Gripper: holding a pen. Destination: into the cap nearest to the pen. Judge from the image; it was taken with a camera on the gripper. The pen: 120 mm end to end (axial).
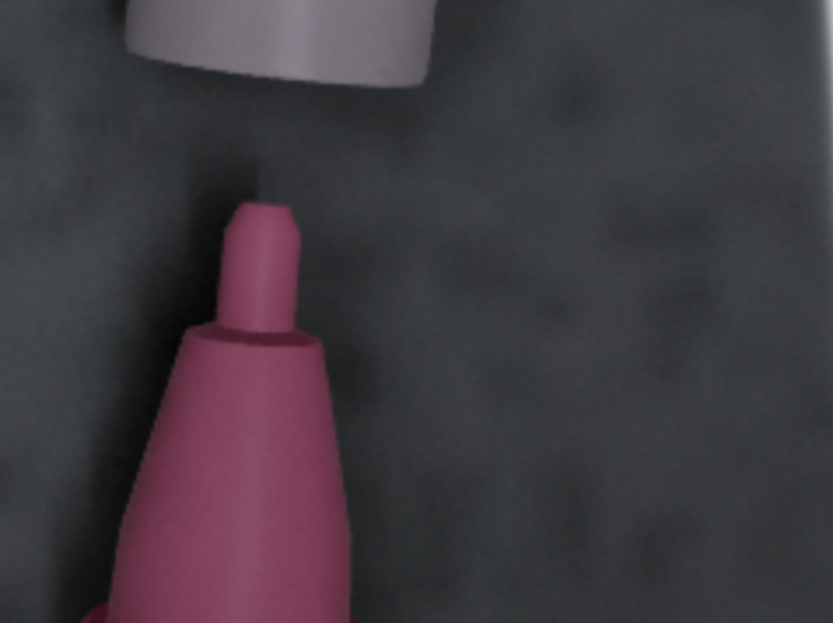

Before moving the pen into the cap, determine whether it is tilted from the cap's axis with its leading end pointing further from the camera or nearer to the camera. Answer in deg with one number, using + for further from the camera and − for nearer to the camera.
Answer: +5.3

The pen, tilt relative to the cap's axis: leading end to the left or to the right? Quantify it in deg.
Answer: Left, 1.4 degrees

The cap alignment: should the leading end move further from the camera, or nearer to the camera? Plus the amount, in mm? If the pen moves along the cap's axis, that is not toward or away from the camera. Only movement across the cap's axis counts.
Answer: Hard to tell from this view: probably between 6.0 mm nearer and 4.0 mm further. I'd look again from closer, or from another side.

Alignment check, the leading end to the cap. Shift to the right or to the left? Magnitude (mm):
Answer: Left, 0.3 mm

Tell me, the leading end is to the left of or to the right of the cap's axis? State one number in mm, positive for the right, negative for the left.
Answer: +0.3

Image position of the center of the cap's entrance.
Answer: (275, 64)

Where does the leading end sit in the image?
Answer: (265, 204)

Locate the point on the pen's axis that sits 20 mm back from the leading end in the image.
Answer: (232, 579)

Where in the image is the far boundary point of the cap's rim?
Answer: (276, 55)

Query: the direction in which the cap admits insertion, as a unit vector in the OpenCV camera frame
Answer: [0.12, -0.99, -0.12]

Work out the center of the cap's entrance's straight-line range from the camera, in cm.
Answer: 9.3 cm

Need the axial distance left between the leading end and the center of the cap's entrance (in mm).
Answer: 7.2 mm

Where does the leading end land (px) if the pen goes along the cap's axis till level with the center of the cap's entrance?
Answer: (280, 68)

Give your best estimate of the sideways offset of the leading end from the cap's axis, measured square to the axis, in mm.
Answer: 2.2 mm
